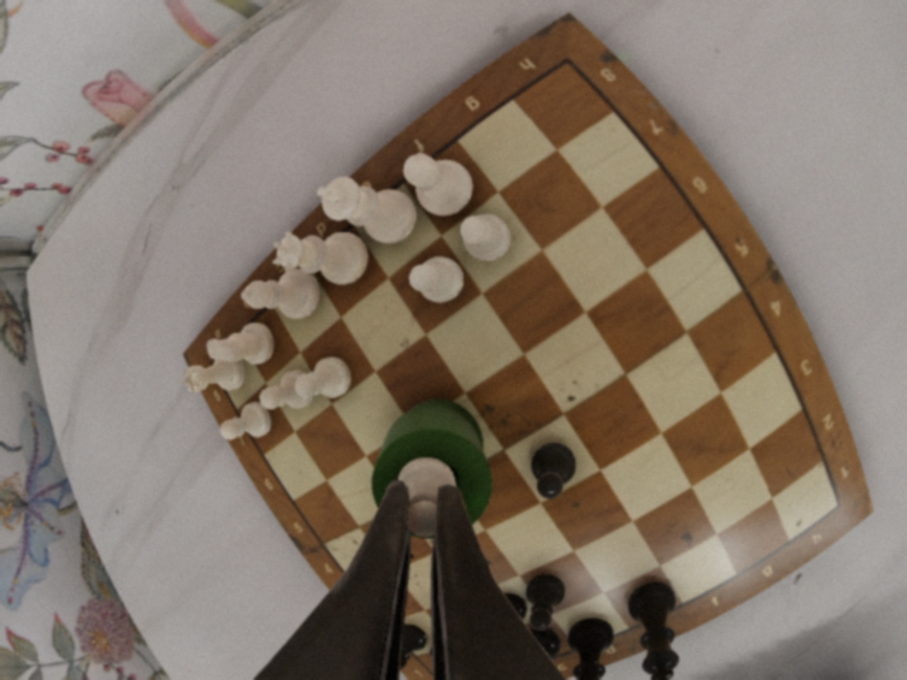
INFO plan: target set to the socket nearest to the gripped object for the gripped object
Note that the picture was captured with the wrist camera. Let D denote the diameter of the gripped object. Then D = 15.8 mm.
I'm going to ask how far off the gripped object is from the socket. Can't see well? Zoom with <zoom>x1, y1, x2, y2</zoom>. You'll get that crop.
<zoom>380, 410, 530, 560</zoom>
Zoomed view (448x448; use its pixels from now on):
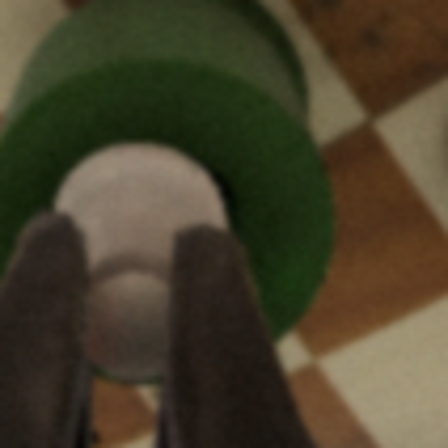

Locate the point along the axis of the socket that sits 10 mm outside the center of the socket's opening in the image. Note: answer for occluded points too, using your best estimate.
(156, 276)

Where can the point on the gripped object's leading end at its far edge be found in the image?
(139, 293)

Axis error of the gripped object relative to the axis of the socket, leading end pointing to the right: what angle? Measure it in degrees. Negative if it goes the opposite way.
1

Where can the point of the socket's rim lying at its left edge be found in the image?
(66, 231)

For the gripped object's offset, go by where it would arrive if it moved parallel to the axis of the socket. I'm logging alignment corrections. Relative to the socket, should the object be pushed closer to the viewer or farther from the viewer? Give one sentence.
It should be pushed farther from the viewer.

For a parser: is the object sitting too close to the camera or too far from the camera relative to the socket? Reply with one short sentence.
It is too close to the camera.

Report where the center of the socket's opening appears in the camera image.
(155, 232)

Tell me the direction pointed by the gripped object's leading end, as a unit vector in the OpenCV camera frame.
[-0.04, -0.12, 0.99]

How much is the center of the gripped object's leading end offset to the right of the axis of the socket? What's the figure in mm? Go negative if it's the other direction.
-2

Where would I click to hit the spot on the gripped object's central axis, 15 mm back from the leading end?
(135, 298)

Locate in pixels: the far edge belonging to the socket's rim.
(155, 312)

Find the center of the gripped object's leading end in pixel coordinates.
(139, 219)

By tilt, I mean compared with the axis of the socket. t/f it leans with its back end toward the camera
false

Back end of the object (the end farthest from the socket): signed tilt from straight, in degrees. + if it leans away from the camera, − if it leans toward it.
4°

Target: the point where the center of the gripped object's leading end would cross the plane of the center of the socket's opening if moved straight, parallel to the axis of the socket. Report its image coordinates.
(139, 215)
